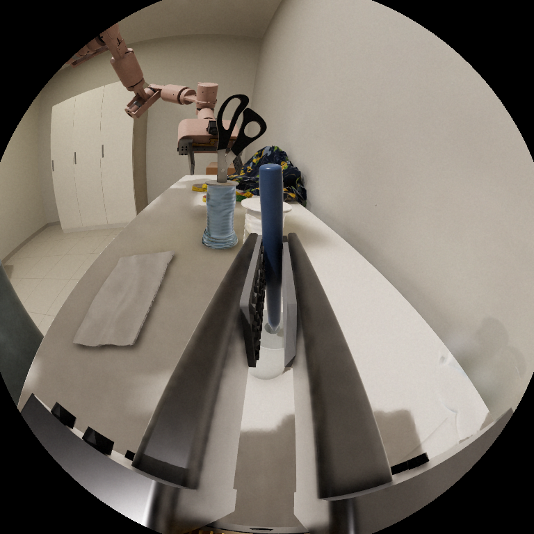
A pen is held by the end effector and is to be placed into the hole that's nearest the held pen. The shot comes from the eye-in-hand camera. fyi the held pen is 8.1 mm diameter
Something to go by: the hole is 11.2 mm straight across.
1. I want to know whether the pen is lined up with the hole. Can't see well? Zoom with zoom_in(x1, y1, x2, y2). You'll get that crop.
zoom_in(230, 280, 330, 380)
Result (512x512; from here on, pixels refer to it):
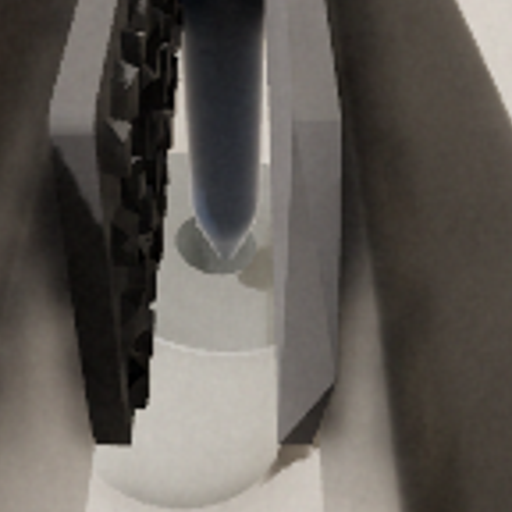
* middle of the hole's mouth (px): (216, 243)
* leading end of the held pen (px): (226, 258)
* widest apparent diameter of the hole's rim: 82 px
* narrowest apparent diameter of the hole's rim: 61 px
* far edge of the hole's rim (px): (222, 214)
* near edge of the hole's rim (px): (208, 274)
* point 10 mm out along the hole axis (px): (226, 195)
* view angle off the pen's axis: 30°
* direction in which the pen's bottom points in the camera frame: [0.04, 0.75, 0.66]
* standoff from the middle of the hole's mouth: 7.3 mm
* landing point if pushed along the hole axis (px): (218, 291)
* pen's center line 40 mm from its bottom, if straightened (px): (282, 11)

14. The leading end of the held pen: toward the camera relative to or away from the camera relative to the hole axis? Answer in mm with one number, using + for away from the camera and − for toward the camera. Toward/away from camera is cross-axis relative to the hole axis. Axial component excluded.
-8.3

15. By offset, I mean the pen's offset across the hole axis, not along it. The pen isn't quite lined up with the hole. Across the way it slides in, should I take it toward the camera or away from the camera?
away

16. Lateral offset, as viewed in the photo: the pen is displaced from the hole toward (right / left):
Right

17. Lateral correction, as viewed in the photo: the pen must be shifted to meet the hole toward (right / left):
Left

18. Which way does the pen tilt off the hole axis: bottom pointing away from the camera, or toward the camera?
away

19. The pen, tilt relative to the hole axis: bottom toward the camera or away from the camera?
away

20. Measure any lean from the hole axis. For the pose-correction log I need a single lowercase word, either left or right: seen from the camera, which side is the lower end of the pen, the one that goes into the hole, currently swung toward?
right

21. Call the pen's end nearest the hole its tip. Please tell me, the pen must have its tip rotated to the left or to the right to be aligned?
To the left.
